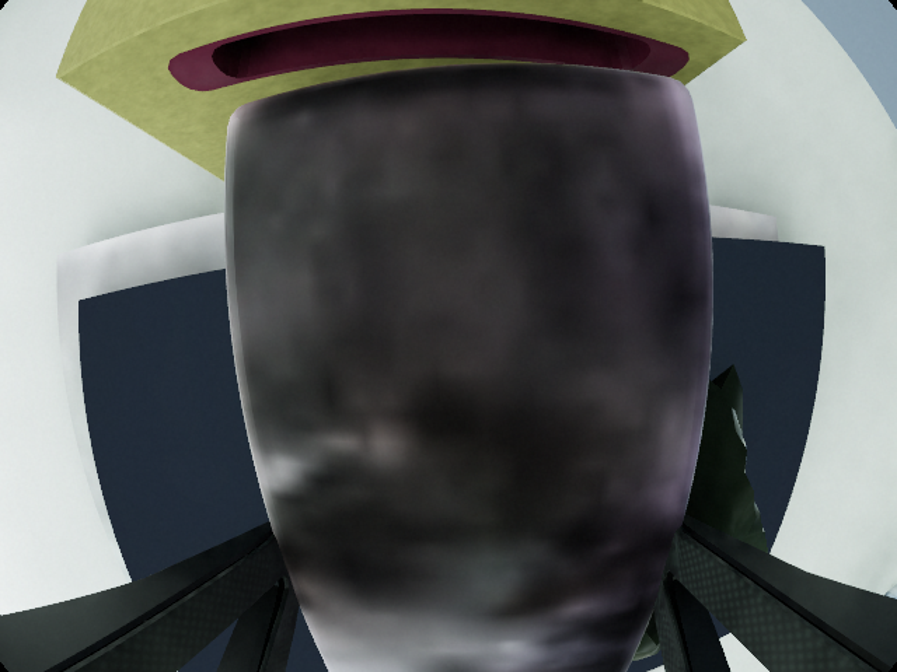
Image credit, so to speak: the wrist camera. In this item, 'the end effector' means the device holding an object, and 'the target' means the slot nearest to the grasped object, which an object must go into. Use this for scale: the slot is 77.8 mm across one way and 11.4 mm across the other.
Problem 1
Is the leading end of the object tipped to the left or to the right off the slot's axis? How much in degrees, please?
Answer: 1° right
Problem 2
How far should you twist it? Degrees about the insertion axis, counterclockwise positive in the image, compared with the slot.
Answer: -9
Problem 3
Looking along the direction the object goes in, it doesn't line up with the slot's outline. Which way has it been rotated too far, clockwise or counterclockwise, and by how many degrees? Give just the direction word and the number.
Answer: counterclockwise 9
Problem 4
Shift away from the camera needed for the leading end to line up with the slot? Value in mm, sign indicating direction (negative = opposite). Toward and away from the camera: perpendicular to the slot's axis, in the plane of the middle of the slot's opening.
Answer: 1.8
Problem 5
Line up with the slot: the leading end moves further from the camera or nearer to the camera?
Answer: further
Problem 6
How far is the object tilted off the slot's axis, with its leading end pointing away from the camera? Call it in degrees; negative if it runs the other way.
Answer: -4
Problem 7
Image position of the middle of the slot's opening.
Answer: (438, 35)
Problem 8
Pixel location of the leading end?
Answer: (453, 71)
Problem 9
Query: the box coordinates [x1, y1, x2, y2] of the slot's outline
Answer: [203, 45, 659, 81]
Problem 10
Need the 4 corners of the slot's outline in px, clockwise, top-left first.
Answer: (203, 50), (659, 45), (630, 74), (229, 81)
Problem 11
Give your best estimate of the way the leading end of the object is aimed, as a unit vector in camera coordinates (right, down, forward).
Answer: [-0.05, -0.99, -0.15]
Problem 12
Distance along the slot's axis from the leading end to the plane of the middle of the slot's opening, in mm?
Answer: 9.4 mm
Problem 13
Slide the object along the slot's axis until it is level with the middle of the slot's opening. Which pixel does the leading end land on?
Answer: (450, 27)
